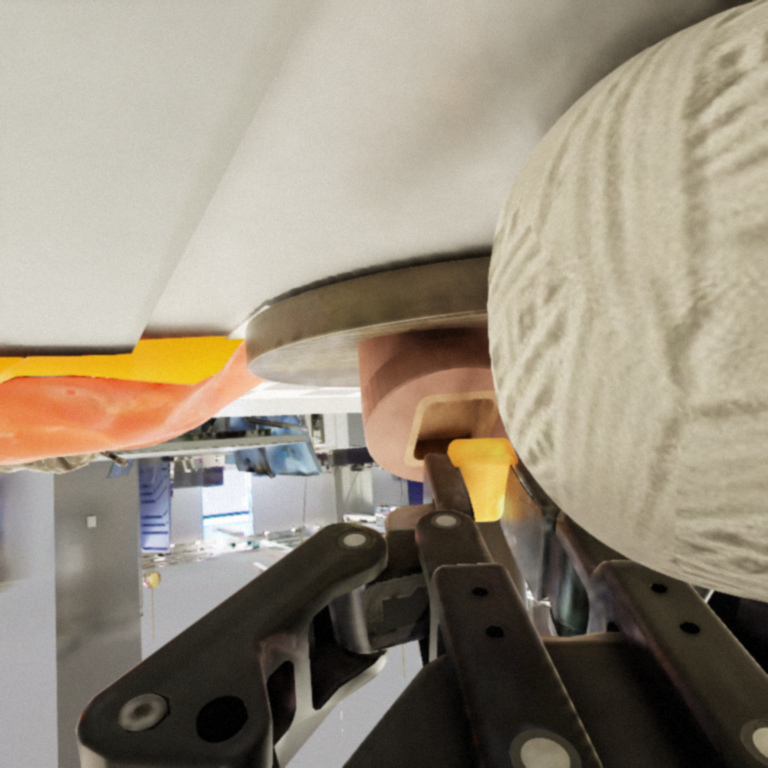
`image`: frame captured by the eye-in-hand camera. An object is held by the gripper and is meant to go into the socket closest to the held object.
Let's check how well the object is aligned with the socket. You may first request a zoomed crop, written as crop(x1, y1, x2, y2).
crop(380, 350, 580, 550)
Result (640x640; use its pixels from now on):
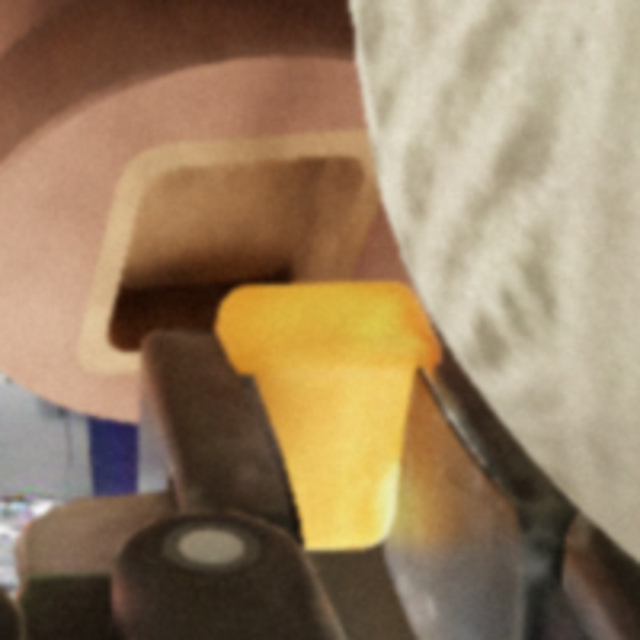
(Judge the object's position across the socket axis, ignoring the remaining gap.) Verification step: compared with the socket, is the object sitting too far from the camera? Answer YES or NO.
YES
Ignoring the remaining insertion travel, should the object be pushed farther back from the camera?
No.
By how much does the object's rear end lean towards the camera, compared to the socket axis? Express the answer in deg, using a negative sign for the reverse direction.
16
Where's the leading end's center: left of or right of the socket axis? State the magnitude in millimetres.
Right, 2.8 mm
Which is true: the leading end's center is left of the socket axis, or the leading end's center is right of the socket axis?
Right
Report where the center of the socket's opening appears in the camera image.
(231, 258)
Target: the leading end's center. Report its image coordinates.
(297, 374)
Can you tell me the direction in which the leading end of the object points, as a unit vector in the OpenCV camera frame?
[-0.04, -0.48, 0.88]
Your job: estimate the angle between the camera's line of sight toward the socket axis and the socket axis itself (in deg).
51°
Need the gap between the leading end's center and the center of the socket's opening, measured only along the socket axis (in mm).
8.0 mm
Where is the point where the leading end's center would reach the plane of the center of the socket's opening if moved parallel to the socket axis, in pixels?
(277, 301)
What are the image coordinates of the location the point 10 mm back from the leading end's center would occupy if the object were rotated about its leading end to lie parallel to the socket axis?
(325, 472)
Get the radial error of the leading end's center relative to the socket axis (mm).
7.9 mm
